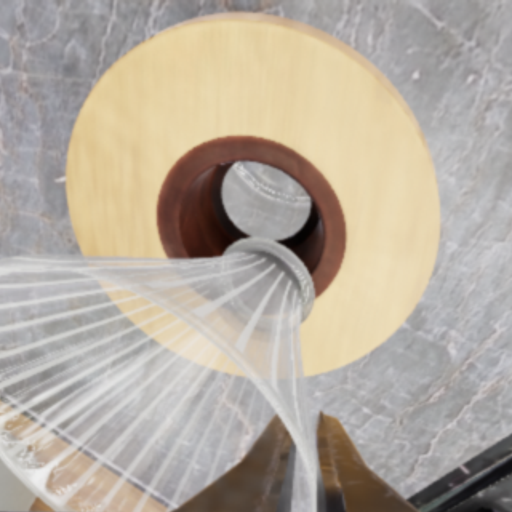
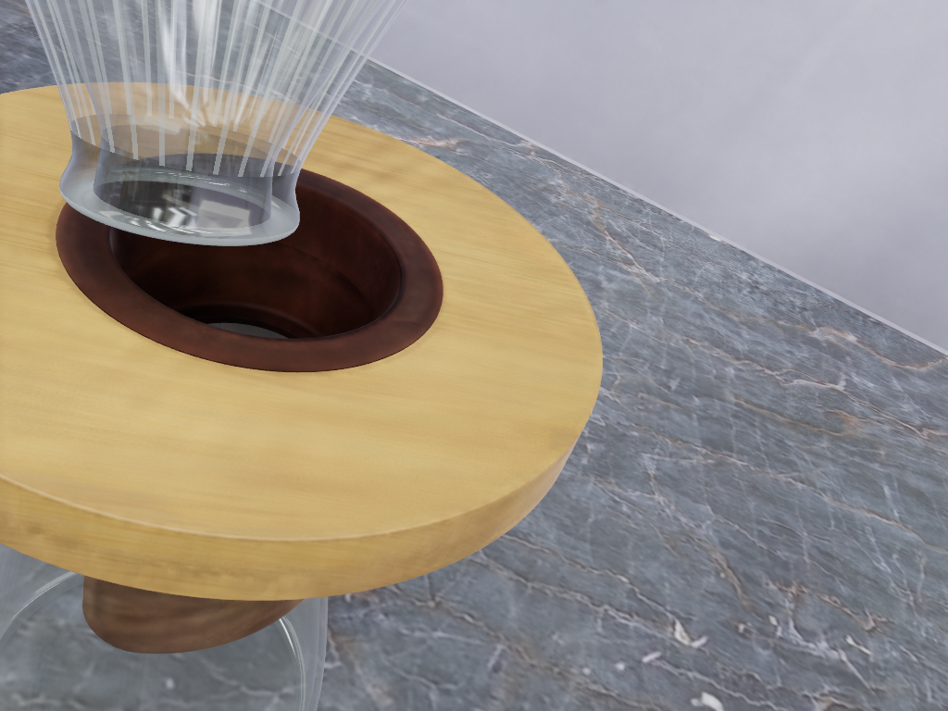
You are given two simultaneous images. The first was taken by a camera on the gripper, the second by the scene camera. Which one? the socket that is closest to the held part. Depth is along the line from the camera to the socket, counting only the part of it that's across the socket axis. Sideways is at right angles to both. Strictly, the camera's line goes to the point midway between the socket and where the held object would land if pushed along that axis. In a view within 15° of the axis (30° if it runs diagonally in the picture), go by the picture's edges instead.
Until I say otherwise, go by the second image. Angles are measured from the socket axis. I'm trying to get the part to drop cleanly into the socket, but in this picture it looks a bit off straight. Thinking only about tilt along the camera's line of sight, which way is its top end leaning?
Away from the camera
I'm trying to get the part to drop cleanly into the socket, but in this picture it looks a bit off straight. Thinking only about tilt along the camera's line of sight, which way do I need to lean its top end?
Toward the camera
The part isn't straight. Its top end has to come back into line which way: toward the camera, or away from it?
toward
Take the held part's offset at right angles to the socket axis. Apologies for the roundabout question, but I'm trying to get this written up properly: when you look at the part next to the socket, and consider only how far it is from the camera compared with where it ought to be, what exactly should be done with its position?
Move it farther from the camera
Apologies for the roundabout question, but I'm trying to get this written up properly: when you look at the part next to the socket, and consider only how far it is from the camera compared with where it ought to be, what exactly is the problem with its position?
It's too close to the camera
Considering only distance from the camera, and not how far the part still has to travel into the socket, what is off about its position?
It is too close to the camera
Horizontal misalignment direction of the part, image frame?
left
